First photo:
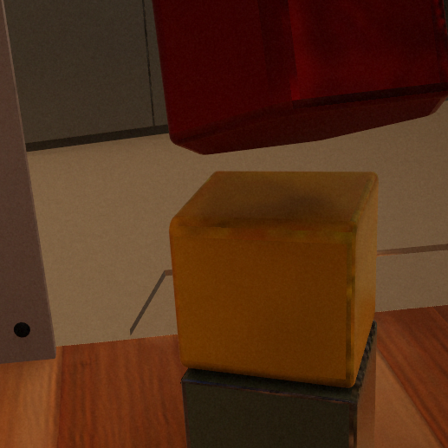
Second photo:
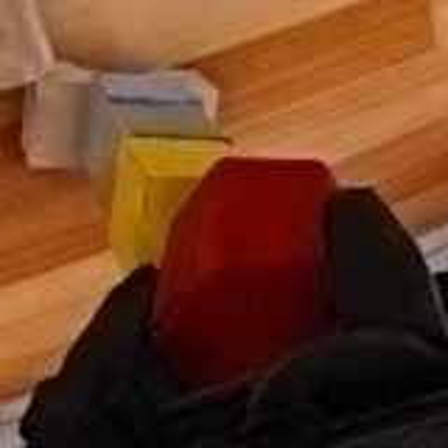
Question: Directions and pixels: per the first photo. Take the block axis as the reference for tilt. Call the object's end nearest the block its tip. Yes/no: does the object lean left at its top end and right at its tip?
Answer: yes
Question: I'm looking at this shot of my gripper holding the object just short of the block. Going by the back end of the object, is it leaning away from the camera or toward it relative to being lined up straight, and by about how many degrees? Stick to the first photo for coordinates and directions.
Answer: Away from the camera, 22°
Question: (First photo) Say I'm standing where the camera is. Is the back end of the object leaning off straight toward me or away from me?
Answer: Away
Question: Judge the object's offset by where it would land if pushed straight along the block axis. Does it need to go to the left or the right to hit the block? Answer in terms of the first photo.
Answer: left
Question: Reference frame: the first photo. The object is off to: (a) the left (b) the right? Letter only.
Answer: b
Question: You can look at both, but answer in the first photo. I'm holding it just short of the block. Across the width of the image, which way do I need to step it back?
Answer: To the left.
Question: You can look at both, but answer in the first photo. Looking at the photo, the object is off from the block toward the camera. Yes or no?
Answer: Yes
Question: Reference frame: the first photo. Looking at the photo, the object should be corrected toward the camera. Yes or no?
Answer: No
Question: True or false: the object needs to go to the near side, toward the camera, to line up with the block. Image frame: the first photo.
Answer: False
